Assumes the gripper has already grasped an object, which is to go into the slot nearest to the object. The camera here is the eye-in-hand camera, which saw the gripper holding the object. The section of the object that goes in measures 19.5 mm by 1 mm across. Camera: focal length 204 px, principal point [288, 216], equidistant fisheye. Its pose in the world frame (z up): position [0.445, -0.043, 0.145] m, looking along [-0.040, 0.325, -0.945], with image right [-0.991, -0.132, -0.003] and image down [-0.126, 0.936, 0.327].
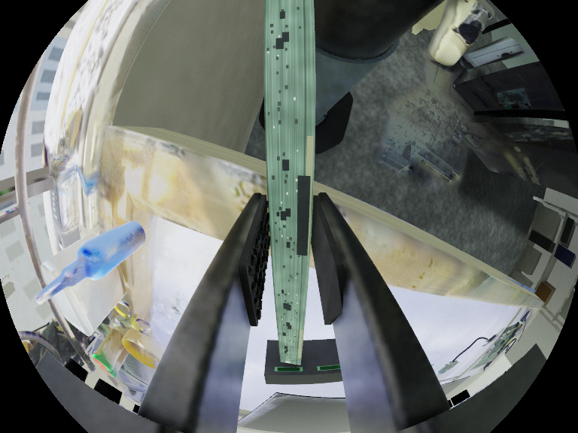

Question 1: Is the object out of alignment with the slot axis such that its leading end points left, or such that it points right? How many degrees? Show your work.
Leading end at [290, 363]
50 mm back along its center line: [290, 340]
If it were straight, that would be at [291, 333]
The difference has a component of 0.9 px left
At about 1.28 px/mm, that's 0.9 / 1.28 = 0.7 mm
Its back end leans asin(0.7 / 50) = 1° that way, so its leading end points right
=> Right, 1 deg

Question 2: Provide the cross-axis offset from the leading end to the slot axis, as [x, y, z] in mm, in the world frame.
[1.6, 0.2, 0.4]

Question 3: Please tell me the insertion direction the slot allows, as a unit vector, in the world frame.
[-0.12, 0.99, 0.00]

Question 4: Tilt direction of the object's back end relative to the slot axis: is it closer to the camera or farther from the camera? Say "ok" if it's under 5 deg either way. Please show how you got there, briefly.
If it were straight, the object would be seen about 30° from end-on
It's seen about 22° from end-on
Its back end leans 30 - 22 = 8° closer to the camera, so its leading end points farther from the camera
=> Closer

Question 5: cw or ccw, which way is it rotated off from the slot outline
cw

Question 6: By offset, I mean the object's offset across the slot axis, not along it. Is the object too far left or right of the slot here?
right

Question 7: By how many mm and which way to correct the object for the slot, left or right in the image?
1.6 mm left

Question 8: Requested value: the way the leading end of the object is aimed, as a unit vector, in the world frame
[-0.14, 0.98, -0.13]
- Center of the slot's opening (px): [288, 369]
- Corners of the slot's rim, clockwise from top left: [277, 367], [299, 367], [300, 371], [277, 371]
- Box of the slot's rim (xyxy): [277, 367, 300, 371]
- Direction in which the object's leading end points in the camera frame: [0.01, 0.89, 0.45]
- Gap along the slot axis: 13.2 mm
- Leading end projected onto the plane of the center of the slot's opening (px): [290, 369]
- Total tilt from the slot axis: 8 deg
